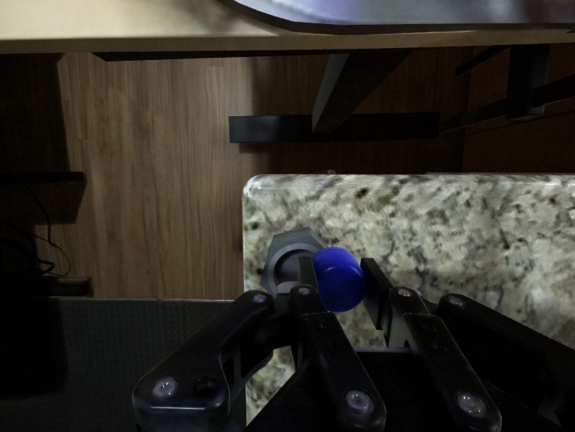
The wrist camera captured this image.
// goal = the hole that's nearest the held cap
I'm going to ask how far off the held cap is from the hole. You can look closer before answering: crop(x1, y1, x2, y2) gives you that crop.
crop(250, 160, 460, 370)
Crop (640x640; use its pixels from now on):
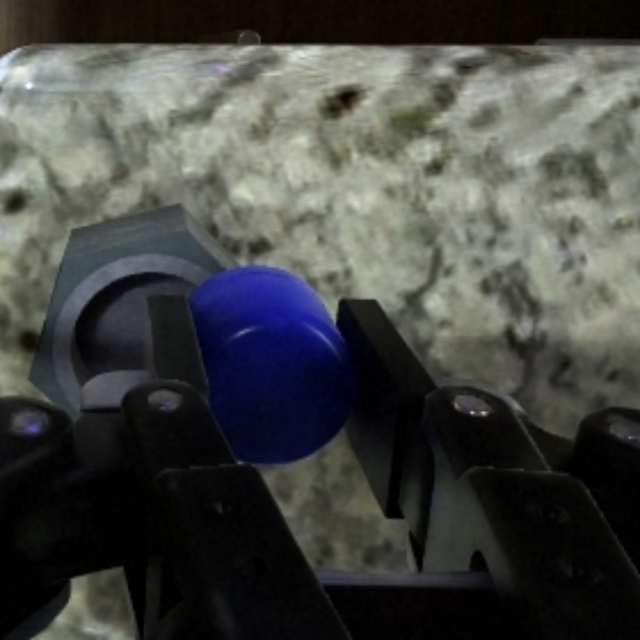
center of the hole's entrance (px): (151, 351)
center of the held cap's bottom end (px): (251, 339)
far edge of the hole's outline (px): (169, 426)
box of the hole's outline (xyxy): [70, 272, 232, 428]
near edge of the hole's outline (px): (133, 274)
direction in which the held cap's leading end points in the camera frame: [-0.02, -0.26, 0.97]
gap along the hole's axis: 0.36 cm
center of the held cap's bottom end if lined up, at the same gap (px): (151, 357)
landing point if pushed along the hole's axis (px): (249, 332)
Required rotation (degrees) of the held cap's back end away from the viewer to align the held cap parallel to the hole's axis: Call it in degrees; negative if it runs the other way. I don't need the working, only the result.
-7.0
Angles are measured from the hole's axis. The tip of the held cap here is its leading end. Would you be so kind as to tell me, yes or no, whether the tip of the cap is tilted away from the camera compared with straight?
No
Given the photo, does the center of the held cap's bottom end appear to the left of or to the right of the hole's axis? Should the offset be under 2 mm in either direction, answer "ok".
right
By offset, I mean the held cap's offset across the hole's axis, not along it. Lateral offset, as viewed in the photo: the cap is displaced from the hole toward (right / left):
Right
